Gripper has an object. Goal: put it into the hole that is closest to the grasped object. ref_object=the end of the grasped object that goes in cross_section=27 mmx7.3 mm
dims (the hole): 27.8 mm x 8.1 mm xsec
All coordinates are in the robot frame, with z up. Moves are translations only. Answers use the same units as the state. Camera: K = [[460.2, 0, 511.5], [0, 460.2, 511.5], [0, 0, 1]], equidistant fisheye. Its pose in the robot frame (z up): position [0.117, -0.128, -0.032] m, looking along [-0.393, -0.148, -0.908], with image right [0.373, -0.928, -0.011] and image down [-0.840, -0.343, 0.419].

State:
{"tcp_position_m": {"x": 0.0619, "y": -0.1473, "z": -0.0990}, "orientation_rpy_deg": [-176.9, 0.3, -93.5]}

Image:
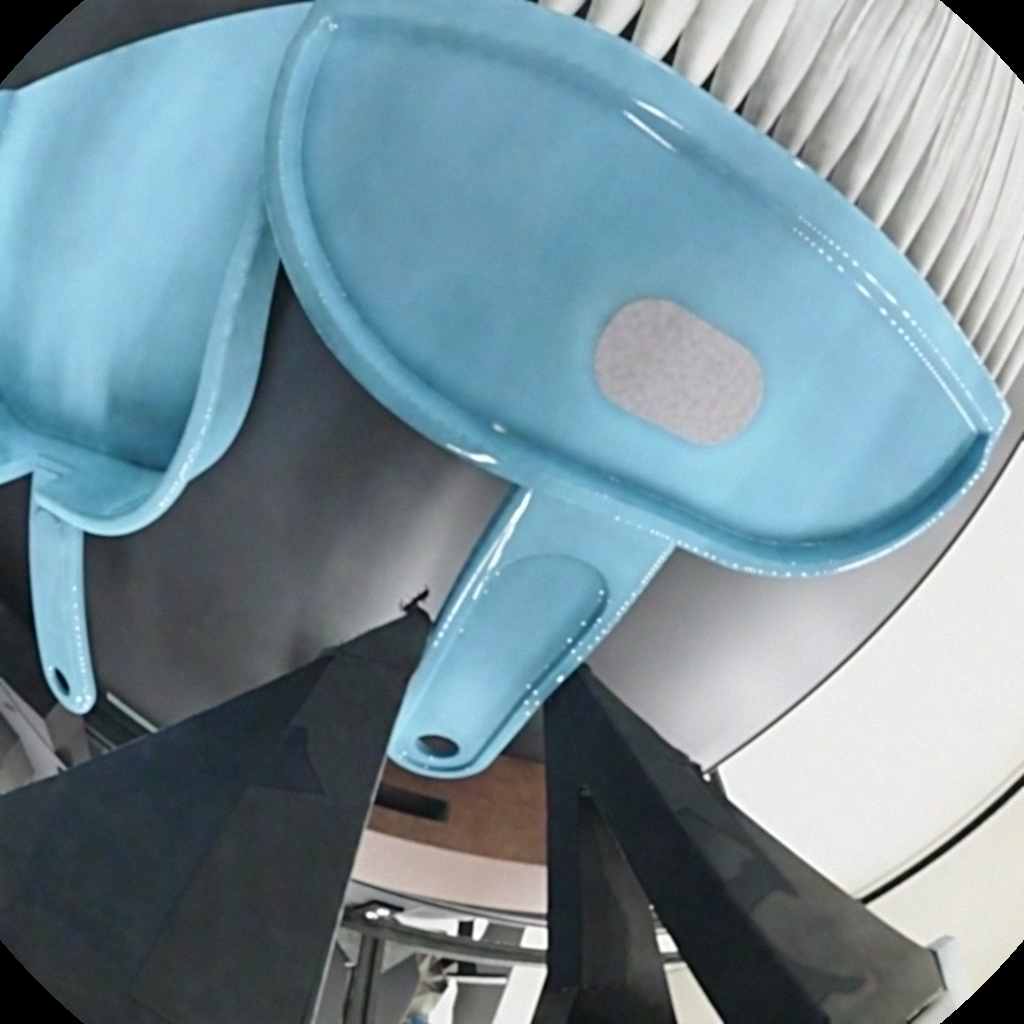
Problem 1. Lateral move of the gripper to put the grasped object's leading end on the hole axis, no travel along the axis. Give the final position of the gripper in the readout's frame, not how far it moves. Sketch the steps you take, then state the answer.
Now at {"x": 0.0619, "y": -0.1473, "z": -0.0990}
Move by {"x": 0.0000, "y": 0.0001, "z": -0.0002}
x: 0.0619 + 0.0000 = 0.0619
y: -0.1473 + 0.0001 = -0.1472
z: -0.0990 - 0.0002 = -0.0992
=> {"x": 0.0619, "y": -0.1472, "z": -0.0992}
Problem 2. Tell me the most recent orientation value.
[-176.9, 0.3, -93.5]
